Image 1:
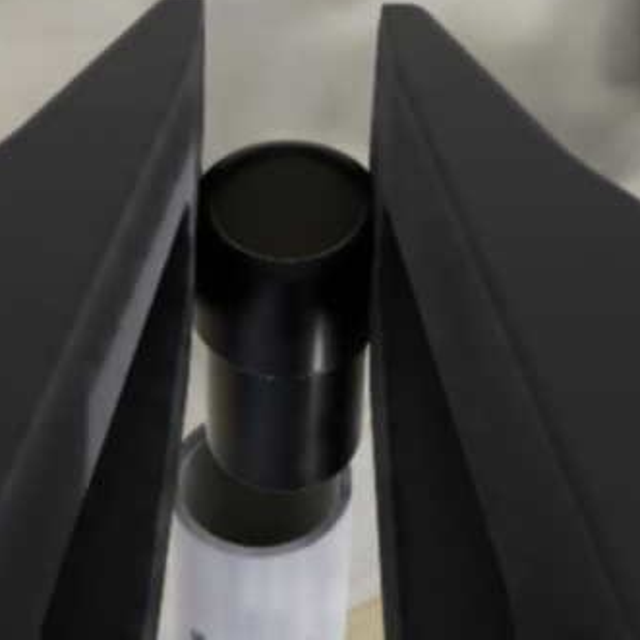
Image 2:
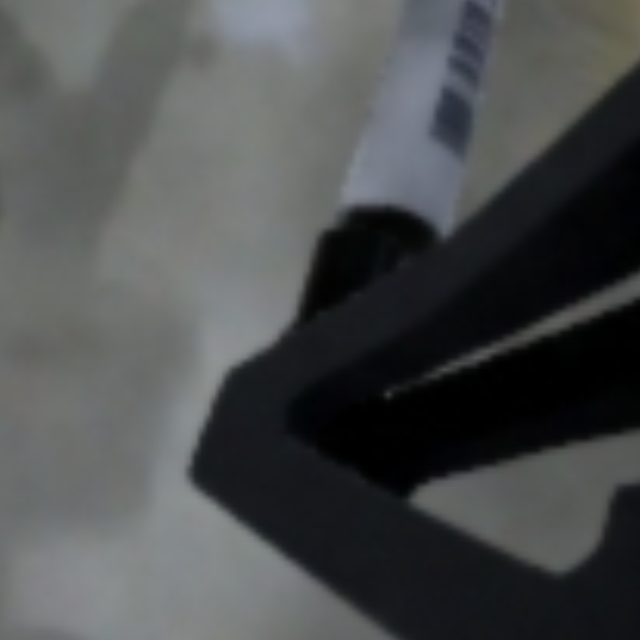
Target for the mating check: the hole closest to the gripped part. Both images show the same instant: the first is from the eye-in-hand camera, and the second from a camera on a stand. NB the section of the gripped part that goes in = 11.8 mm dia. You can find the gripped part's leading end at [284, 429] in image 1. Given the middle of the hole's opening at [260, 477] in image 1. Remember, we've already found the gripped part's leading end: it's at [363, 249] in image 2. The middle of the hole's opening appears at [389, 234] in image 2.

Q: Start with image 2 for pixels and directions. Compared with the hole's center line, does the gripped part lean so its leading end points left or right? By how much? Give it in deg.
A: 2 degrees left

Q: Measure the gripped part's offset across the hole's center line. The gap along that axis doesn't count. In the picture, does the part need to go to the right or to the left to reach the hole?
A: It needs to go to the right.

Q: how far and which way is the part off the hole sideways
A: 2.6 mm left

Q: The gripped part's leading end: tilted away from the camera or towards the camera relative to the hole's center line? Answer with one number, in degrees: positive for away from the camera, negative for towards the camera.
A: +2
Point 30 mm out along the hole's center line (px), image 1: [264, 173]
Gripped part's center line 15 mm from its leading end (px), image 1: [286, 292]
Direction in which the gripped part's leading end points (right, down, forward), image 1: [-0.03, 0.82, 0.57]
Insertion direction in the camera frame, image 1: [-0.04, 0.85, 0.53]
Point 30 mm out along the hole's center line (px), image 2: [322, 455]
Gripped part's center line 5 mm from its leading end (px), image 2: [354, 283]
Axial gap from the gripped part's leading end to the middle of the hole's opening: 3.0 mm
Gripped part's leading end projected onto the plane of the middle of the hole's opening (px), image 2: [369, 228]
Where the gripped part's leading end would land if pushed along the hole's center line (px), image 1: [283, 457]

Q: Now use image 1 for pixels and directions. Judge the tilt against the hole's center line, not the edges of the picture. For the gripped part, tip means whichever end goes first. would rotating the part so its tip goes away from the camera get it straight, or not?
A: no
